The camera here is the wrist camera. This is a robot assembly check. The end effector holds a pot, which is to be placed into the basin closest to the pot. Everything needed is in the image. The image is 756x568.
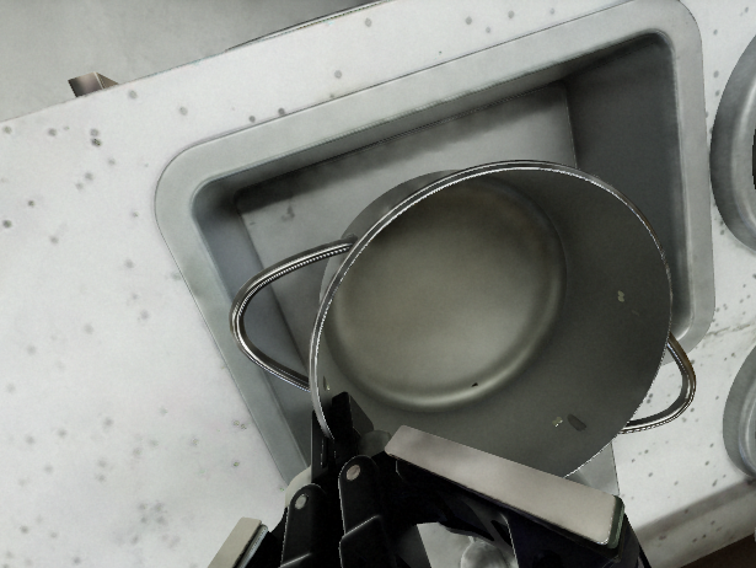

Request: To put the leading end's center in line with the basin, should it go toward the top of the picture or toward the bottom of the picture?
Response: Up
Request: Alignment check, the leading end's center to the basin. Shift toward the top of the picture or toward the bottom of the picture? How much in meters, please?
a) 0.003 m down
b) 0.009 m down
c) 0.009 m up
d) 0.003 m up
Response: c
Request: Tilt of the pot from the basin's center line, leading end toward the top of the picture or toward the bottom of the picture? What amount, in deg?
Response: Up, 3 degrees
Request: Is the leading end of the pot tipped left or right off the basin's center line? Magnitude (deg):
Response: Right, 1 degree
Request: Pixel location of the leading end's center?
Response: (444, 298)
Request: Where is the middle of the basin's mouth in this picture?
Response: (482, 274)
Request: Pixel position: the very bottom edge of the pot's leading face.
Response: (437, 393)
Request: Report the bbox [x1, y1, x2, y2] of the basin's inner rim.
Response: [181, 24, 695, 488]
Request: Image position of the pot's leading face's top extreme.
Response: (451, 184)
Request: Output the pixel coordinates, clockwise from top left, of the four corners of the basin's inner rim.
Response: (181, 191), (672, 24), (695, 333), (318, 488)
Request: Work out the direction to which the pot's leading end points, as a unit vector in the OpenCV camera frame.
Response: [-0.17, -0.34, 0.93]
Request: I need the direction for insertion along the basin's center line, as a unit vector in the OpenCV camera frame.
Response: [-0.19, -0.28, 0.94]
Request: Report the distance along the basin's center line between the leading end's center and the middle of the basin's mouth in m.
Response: 0.005 m
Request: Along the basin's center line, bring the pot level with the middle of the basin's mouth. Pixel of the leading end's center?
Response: (440, 295)
